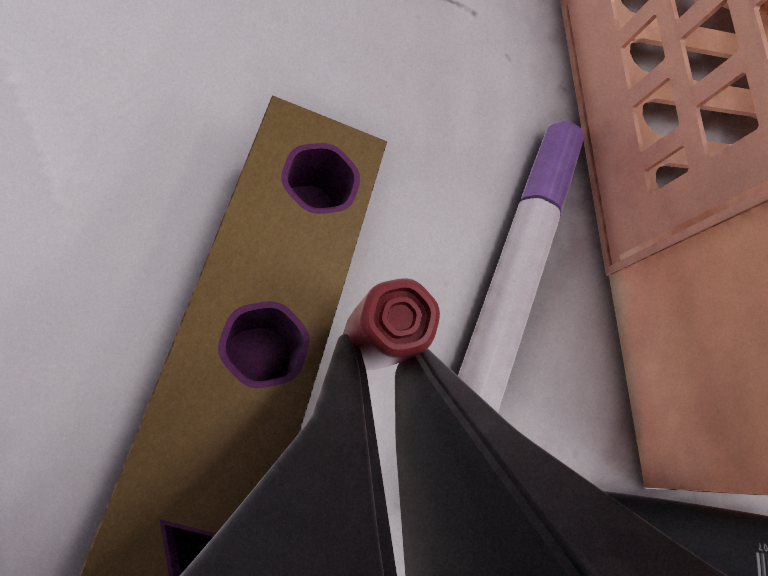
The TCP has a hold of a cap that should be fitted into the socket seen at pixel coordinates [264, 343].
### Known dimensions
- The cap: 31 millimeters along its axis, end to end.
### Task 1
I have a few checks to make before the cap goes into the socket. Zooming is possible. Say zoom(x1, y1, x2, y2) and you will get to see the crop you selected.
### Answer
zoom(110, 80, 520, 490)
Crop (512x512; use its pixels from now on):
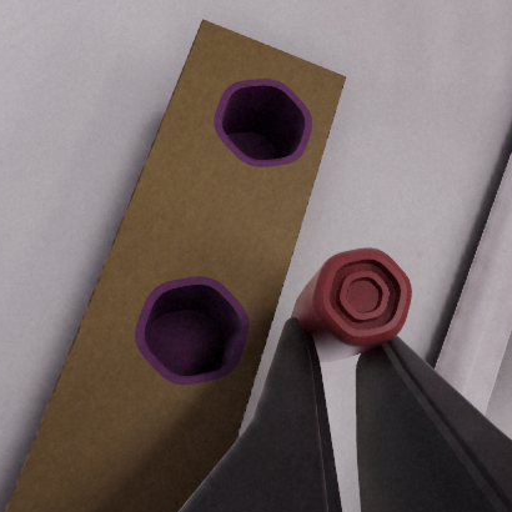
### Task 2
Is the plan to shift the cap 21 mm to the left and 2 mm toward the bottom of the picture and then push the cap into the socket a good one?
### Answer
Not yet. Tilt the cap's tail end 7.5 degrees to the right and 5.7 degrees toward the top of the picture, pivoting on its lower end. Then make that move, and push it straight in.
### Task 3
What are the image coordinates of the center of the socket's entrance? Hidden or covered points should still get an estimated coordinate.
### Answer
(193, 329)
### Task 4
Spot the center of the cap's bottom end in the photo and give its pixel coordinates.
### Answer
(329, 322)
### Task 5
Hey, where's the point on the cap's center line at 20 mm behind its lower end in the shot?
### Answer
(350, 305)
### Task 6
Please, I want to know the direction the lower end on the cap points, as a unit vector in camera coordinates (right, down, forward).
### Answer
[-0.15, 0.19, 0.97]
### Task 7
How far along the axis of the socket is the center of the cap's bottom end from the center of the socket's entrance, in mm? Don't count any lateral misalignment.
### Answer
Unclear when looking along the axis: about 0 to 9 mm. A side view would help.
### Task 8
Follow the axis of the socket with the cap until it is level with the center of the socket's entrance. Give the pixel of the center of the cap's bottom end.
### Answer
(324, 326)
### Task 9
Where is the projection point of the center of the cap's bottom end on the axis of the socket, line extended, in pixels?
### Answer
(195, 325)
